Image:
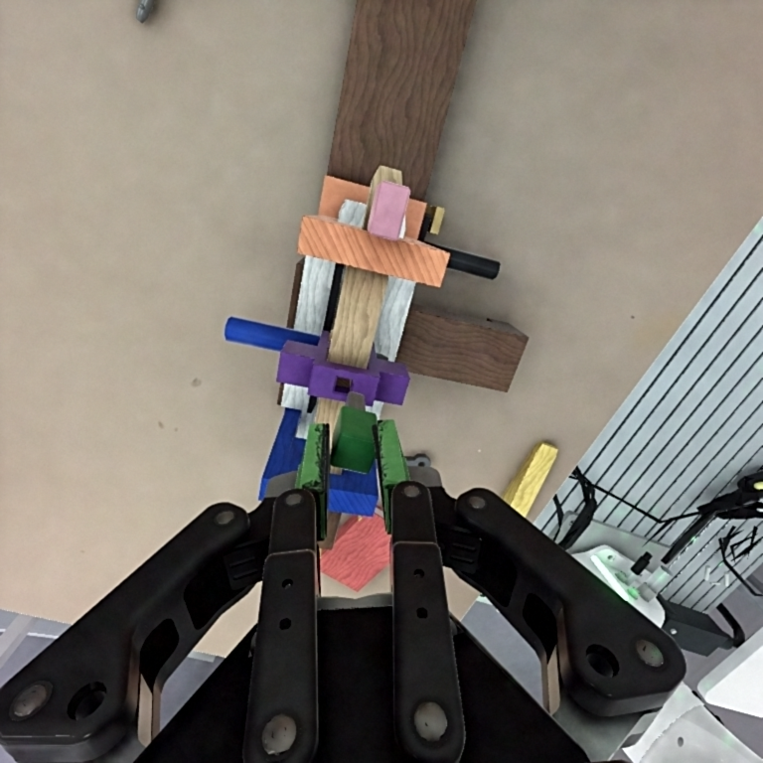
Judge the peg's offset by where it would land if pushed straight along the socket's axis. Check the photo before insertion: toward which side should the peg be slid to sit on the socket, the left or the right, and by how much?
The left, 5.8 mm
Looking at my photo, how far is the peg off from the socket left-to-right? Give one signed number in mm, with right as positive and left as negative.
+5.8 mm
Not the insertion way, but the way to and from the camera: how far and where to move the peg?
1.8 mm farther from the camera
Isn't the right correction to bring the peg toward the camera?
No
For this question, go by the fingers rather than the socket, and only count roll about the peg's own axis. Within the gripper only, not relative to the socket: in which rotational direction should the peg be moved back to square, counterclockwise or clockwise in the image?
Counterclockwise
